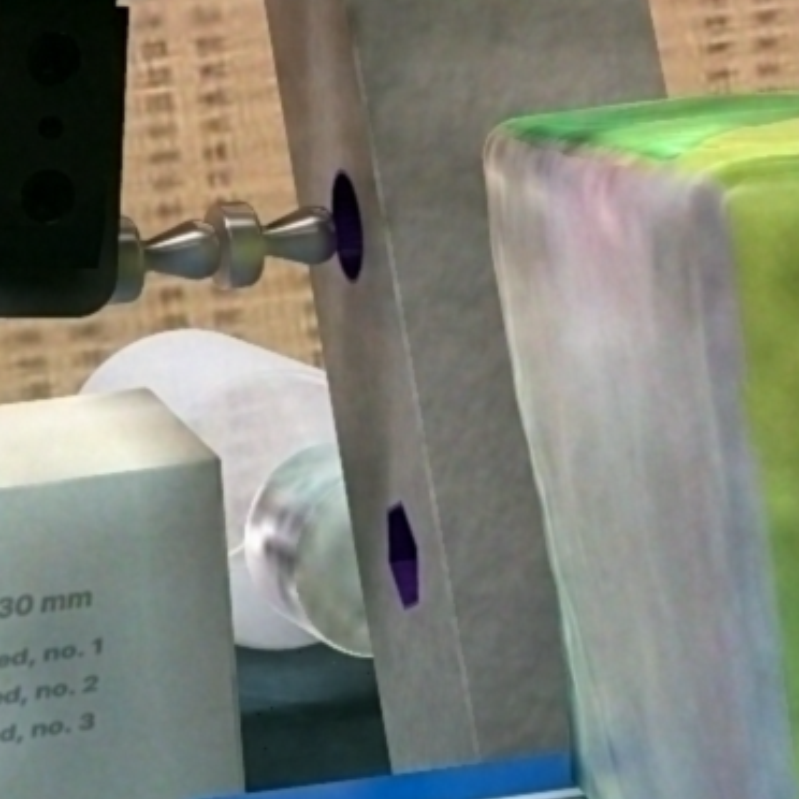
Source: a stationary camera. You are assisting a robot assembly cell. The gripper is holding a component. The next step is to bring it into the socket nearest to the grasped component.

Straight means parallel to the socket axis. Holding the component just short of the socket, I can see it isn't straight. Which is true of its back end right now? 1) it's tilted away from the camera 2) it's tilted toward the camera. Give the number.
2
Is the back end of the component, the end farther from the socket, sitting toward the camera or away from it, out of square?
Toward the camera
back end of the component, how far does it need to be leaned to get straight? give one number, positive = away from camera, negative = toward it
+6°
